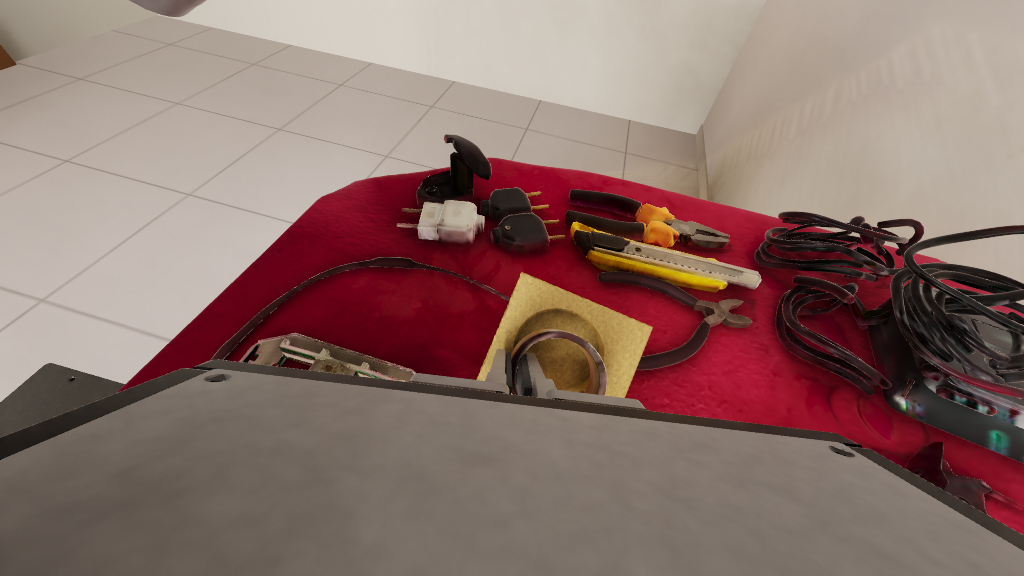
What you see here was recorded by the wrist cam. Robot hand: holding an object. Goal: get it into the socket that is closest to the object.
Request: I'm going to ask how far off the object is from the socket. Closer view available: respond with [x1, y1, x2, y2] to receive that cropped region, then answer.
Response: [450, 270, 640, 460]
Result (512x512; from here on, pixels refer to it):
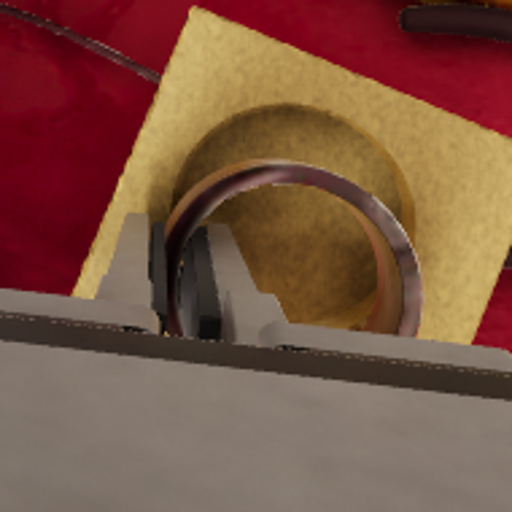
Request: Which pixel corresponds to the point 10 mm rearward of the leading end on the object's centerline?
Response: (285, 283)
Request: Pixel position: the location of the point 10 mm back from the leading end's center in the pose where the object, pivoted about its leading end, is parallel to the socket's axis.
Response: (284, 283)
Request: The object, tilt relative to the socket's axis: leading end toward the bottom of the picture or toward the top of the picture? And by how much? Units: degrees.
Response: 0°
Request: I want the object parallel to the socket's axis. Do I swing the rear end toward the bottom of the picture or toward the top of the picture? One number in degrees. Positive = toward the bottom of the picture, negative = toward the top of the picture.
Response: 0
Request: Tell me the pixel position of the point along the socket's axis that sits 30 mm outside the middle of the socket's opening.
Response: (321, 245)
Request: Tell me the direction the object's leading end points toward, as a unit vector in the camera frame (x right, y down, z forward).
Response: [-0.03, 0.03, 1.00]
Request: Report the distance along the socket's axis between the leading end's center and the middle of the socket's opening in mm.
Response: Can't tell exactly when looking along the axis: probably 0 to 11 mm. A side view would help.
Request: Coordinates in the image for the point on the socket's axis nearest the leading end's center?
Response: (296, 222)
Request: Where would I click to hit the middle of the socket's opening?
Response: (293, 220)
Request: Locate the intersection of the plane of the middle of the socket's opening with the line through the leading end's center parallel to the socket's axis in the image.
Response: (275, 270)
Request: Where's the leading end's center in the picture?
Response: (277, 273)
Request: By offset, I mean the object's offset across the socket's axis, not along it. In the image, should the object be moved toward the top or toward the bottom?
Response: Top
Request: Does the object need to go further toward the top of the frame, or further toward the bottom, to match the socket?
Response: Further toward the top
